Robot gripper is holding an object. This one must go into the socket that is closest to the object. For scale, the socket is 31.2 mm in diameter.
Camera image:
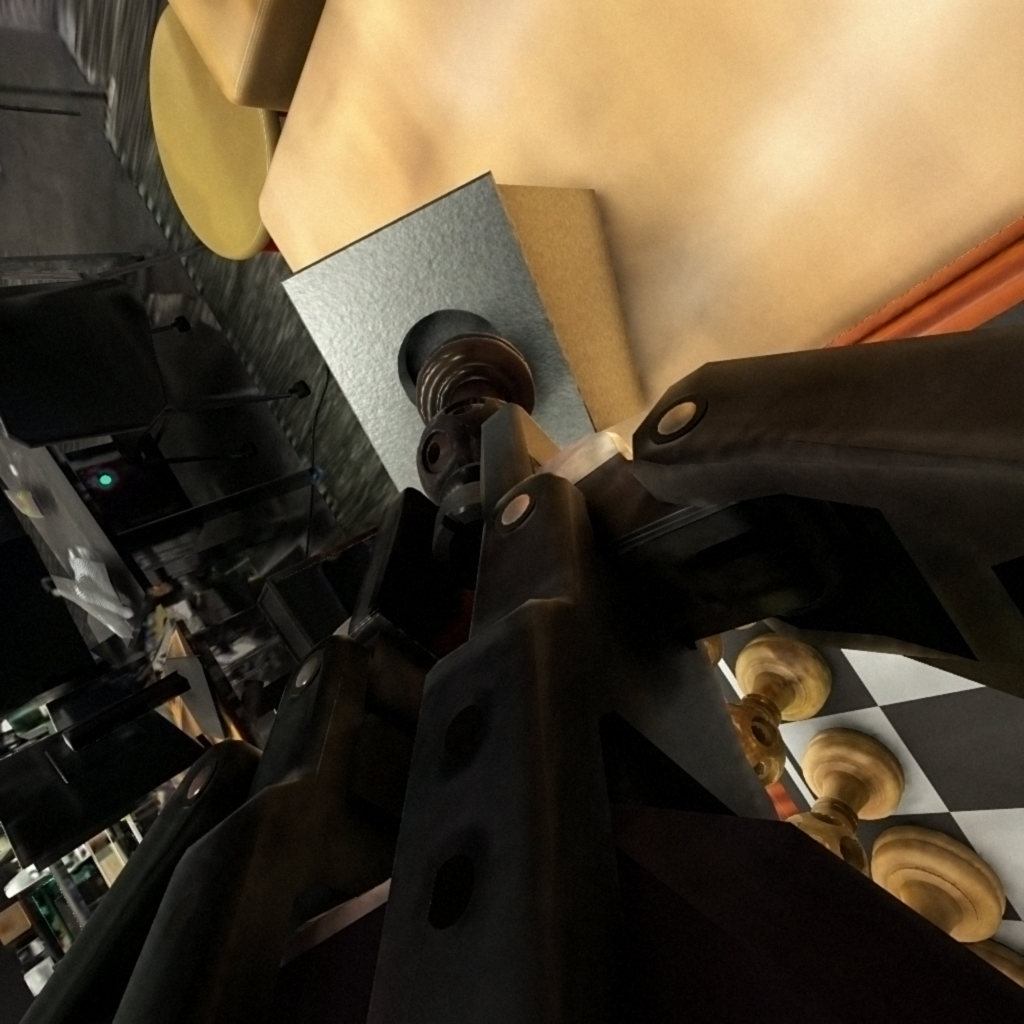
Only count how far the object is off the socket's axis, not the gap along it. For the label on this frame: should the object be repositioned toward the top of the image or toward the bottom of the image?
Top
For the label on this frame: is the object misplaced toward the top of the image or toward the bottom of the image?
Bottom
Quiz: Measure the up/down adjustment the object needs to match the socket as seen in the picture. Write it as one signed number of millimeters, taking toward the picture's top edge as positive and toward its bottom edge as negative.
+3.7 mm
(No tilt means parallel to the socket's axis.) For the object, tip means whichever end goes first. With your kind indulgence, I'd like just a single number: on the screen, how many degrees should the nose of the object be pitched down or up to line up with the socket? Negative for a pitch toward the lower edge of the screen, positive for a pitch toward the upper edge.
-7°
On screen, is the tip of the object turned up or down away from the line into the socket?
up
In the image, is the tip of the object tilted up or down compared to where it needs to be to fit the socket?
up
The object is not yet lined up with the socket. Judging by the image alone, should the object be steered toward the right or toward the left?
Toward the left
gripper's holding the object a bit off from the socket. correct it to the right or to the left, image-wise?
to the left
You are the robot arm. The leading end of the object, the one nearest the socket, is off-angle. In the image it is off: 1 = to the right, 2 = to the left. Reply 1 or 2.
2
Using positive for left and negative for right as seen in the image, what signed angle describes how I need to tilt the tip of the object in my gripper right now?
-5°
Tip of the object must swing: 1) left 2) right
2
